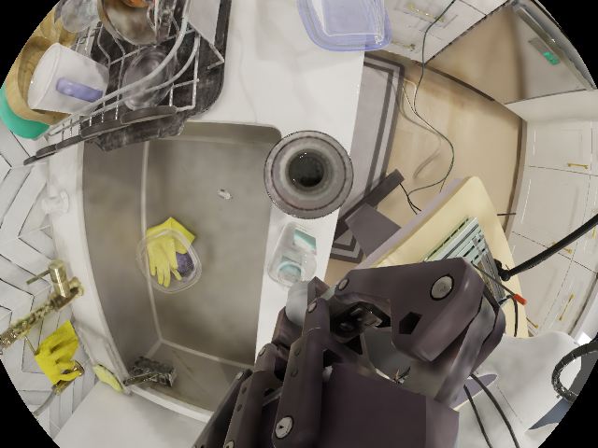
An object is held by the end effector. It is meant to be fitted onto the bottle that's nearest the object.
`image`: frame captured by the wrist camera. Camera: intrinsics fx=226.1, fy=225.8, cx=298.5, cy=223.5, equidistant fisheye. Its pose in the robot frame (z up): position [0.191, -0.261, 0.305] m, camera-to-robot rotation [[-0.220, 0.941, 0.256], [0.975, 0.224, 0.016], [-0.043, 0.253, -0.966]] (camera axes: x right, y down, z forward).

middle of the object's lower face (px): (305, 295)
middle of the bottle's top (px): (289, 282)
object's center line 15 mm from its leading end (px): (305, 307)
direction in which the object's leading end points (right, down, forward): [0.02, -0.18, 0.98]
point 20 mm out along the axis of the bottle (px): (286, 297)
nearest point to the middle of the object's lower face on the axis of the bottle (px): (286, 301)
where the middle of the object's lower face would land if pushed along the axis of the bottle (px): (305, 278)
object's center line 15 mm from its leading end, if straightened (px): (304, 309)
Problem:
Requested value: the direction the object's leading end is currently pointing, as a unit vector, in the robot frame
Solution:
[0.08, 0.00, -1.00]
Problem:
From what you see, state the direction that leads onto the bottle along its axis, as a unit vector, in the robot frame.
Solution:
[0.00, 0.00, -1.00]
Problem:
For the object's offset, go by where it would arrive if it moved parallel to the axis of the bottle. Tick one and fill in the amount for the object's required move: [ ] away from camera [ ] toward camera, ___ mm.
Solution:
Away from camera, 5.6 mm
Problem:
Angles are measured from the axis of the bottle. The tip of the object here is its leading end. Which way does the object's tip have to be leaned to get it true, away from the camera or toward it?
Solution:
Toward
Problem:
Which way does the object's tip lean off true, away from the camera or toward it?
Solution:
Away
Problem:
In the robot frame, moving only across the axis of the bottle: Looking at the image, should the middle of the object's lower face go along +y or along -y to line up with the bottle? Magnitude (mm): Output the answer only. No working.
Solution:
-y, 11.4 mm
